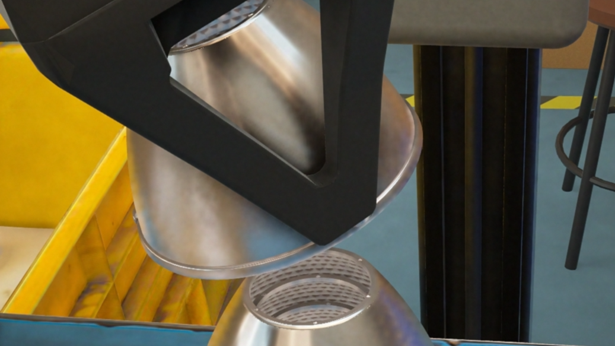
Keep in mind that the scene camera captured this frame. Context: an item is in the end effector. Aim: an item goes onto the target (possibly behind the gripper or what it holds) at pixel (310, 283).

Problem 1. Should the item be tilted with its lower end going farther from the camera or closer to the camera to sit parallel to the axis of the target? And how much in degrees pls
closer, 4°

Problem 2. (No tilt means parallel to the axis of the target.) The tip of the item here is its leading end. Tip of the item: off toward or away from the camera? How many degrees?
Away, 4°

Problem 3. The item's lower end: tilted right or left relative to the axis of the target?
right

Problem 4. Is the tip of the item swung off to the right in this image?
Yes.

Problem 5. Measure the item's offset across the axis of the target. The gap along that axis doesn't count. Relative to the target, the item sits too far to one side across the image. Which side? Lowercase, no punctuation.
left

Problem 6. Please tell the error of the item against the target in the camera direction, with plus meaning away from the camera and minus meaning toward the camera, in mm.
+16.6 mm
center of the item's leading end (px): (279, 174)
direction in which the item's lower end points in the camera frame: [0.31, 0.79, 0.54]
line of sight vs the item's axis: 58°

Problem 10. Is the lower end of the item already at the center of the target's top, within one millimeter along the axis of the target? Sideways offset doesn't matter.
no
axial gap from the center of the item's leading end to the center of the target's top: 20.8 mm
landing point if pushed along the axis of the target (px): (287, 246)
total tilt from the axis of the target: 16°
